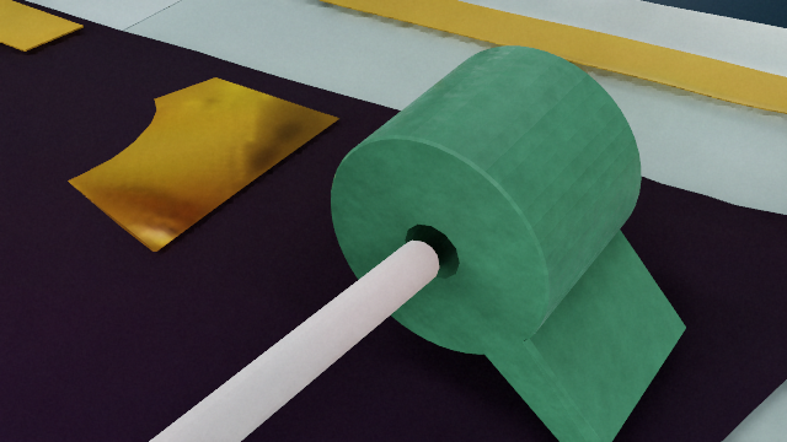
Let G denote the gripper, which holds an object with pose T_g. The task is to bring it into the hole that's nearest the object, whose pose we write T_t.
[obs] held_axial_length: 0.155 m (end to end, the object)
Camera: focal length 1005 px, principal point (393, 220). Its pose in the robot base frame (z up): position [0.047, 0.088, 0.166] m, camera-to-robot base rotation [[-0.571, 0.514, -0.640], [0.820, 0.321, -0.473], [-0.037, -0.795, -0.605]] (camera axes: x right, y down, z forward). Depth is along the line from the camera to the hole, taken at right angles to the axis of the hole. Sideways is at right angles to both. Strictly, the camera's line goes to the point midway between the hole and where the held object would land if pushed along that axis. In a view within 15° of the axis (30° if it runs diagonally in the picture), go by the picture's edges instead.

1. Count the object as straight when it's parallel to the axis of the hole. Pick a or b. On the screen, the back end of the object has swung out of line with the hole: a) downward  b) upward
b

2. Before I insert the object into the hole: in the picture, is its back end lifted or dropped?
Lifted

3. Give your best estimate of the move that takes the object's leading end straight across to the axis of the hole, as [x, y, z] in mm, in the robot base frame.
[0.0, 0.5, 0.1]

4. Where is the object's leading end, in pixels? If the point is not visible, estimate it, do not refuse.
(423, 257)

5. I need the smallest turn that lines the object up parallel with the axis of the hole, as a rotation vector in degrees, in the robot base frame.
[0, 7, 0]

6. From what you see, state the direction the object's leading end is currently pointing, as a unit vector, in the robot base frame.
[-0.99, -0.01, -0.12]

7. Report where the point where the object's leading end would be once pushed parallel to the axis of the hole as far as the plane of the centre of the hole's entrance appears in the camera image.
(429, 251)

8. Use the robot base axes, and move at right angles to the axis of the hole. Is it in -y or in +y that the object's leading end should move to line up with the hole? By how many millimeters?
0.5 mm +y

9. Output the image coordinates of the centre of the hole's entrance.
(431, 251)

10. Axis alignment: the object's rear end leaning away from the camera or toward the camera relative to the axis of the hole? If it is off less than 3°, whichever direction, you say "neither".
toward

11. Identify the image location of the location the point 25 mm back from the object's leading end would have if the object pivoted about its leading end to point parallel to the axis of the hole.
(345, 334)

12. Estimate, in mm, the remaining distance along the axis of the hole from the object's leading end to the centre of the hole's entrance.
2.3 mm

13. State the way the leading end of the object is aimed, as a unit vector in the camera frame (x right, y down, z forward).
[0.56, -0.41, 0.71]

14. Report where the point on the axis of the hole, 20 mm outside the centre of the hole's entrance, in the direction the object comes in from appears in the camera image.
(371, 310)

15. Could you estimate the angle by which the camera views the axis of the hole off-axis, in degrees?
50
